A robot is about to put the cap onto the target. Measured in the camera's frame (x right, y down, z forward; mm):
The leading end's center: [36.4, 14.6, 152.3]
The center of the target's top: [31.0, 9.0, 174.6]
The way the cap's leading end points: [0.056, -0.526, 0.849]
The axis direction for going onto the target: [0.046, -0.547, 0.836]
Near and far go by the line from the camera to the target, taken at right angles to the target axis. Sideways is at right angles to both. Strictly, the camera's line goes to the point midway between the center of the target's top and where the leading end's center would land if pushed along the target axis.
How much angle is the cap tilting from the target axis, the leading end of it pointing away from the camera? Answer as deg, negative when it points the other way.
2

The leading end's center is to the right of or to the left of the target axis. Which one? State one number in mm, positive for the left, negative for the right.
-8.1

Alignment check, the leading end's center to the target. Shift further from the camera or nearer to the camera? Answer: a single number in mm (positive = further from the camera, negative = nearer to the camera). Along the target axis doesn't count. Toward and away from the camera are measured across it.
5.5
